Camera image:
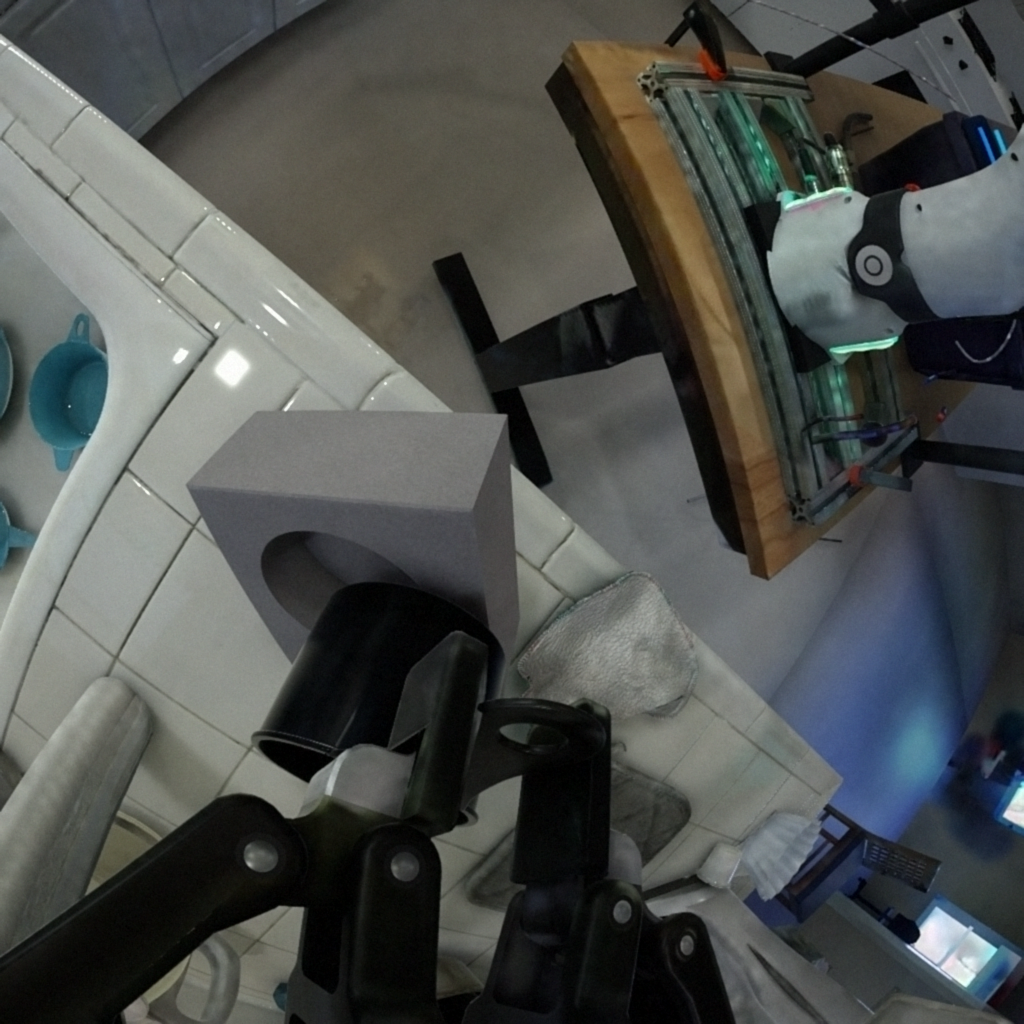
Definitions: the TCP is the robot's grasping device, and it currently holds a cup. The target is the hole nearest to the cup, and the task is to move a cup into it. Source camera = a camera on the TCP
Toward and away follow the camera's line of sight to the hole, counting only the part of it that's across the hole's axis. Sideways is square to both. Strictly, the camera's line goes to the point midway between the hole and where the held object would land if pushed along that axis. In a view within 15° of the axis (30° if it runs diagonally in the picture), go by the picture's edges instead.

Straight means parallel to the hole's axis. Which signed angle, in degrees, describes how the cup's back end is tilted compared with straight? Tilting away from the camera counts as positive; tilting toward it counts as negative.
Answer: +2.2°

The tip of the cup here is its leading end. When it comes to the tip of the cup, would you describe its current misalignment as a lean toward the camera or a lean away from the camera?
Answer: Toward

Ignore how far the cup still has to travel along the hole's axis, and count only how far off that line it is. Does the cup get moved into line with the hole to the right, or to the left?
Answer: left
